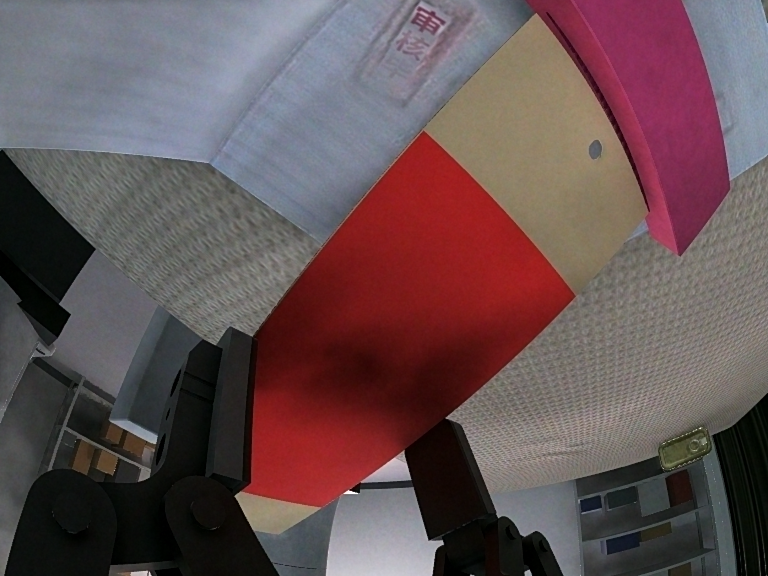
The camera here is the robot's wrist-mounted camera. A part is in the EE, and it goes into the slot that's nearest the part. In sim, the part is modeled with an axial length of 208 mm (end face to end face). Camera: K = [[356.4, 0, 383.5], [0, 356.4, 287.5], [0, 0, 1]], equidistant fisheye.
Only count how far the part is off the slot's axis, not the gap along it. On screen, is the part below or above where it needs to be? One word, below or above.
above
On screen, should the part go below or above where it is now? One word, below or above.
below
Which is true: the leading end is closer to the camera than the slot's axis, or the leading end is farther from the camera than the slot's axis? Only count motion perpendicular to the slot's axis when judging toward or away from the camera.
closer
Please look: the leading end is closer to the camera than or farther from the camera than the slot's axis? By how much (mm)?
closer, 3.1 mm
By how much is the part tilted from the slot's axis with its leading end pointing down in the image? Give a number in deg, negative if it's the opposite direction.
-1
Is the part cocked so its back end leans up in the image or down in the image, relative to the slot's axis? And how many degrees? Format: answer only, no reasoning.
down, 1°
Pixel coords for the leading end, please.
(612, 129)
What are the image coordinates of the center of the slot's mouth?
(617, 128)
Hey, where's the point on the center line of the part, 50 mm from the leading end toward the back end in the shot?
(483, 272)
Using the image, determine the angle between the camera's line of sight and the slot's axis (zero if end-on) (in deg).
62°
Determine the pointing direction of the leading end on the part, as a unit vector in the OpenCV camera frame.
[0.65, -0.71, -0.28]
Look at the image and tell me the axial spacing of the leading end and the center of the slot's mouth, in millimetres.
2.7 mm
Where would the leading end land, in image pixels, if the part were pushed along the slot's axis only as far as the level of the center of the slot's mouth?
(618, 122)
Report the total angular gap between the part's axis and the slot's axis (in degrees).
1°
